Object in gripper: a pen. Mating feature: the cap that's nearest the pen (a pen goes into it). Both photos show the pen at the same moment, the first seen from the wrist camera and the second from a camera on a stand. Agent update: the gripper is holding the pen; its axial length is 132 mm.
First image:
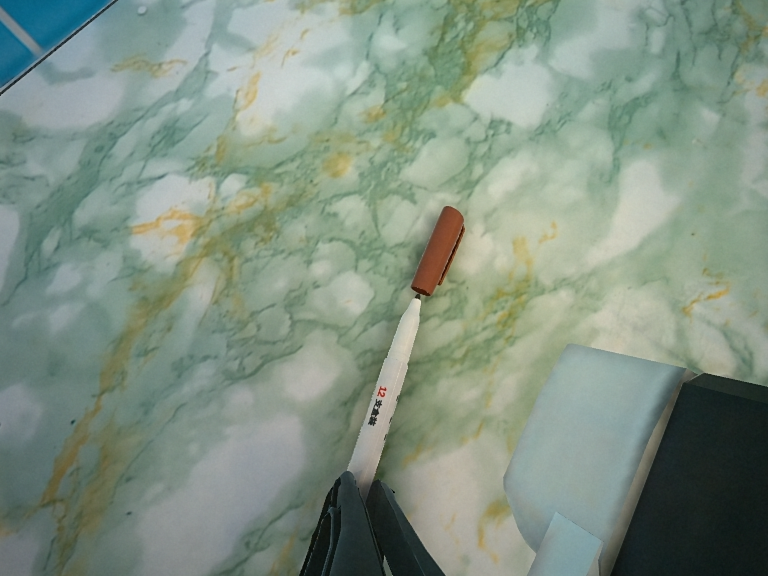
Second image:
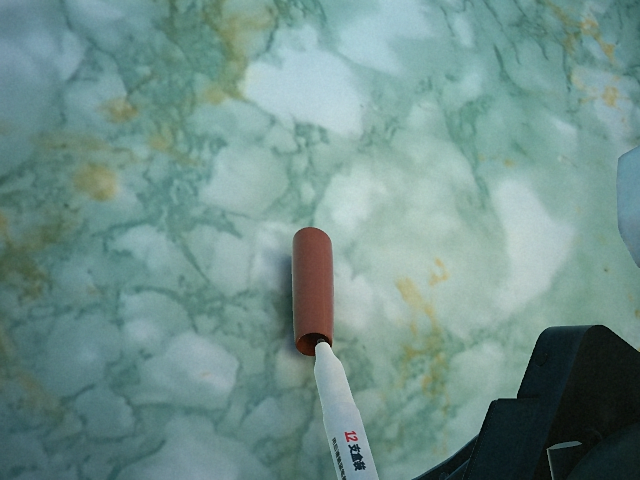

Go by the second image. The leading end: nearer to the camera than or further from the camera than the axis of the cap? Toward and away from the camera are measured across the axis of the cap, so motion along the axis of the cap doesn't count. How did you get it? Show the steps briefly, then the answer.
The second image: leading end at [320, 339], cap at [313, 344]
The first image: leading end at [418, 293], cap at [420, 291]
Let g be the gap along the axis, d the offset away from the second image's camera, and s the offset to the right in the second image
s ≈ 1.8 mm
In the second image it looks -1.3 mm out along the axis: 0.73 g + 0.68 d = -1.3
In the first image it looks 1.3 mm out along the axis: 0.97 g + 0.21 d - 0.11 s = 1.3
Solving: g = 2.6 mm, d = -4.7 mm
Answer: Nearer

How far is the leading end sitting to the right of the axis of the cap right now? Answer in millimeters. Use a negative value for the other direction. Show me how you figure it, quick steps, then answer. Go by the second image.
Leading end at [320, 339], cap at [313, 344]
Gap along the axis ≈ 2.5 mm
Pushed straight in, it lands at [320, 333]
Its miss has a component of 6.5 px to the right
Scale that way ≈ 3.55 px/mm
Offset = 6.5 / 3.55 = 1.8 mm
Answer: 1.8

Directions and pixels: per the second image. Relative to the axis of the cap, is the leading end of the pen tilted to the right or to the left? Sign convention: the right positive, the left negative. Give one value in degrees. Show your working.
Leading end at [320, 339]
50 mm back along its center line: [352, 459]
If it were straight, that would be at [322, 479]
The difference has a component of 30.2 px to the right
At about 3.82 px/mm, that's 30.2 / 3.82 = 7.9 mm
Its rear end leans asin(7.9 / 50) = 9° that way, so its leading end points to the left
Answer: -9

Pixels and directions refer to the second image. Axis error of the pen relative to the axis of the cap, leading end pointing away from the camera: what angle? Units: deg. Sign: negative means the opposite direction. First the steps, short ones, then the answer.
If it were straight, the pen would be seen about 47° from end-on
It's seen about 40° from end-on
Its rear end leans 47 - 40 = 7° nearer to the camera, so its leading end points further from the camera
Answer: 7
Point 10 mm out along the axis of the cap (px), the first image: [412, 311]
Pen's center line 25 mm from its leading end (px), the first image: [402, 345]
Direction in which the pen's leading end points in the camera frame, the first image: [0.32, -0.86, 0.39]
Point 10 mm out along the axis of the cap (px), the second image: [314, 370]
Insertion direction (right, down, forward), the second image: [-0.01, -0.70, 0.72]
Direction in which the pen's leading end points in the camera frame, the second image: [-0.17, -0.58, 0.79]
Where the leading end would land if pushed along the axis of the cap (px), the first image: [421, 288]

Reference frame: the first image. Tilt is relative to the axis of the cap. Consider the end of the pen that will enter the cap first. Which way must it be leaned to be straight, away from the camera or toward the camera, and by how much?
Toward the camera, 11°

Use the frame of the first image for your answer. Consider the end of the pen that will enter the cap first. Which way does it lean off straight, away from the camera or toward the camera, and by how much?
Away from the camera, 11°
